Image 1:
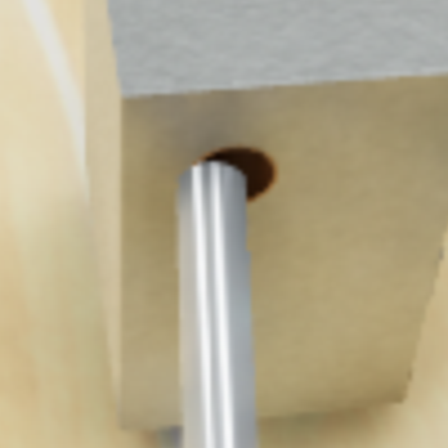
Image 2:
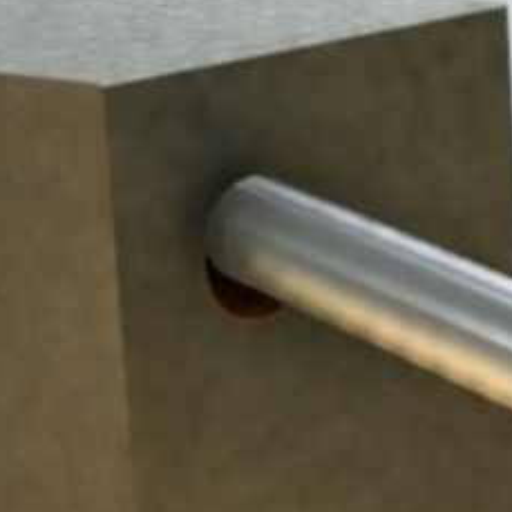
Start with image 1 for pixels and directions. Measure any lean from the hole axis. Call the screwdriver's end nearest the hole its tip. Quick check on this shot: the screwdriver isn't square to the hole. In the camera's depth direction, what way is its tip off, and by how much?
Toward the camera, 8°
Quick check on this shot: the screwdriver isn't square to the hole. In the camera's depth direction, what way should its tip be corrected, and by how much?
Away from the camera, 8°
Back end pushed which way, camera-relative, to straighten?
Toward the camera.
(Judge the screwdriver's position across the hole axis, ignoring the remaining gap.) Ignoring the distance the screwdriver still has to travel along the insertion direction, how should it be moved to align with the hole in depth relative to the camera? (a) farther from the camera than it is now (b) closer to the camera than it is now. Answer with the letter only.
a
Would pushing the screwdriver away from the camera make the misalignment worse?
No
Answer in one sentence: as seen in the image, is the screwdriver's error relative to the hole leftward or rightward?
Its error is leftward.
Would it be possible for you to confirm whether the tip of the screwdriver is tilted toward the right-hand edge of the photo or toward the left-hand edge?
It is tilted toward the right-hand edge.
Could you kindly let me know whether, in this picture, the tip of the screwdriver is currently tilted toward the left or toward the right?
The tip is tilted toward the right.
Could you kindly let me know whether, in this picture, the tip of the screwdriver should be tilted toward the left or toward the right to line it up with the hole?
The tip should be tilted toward the left.
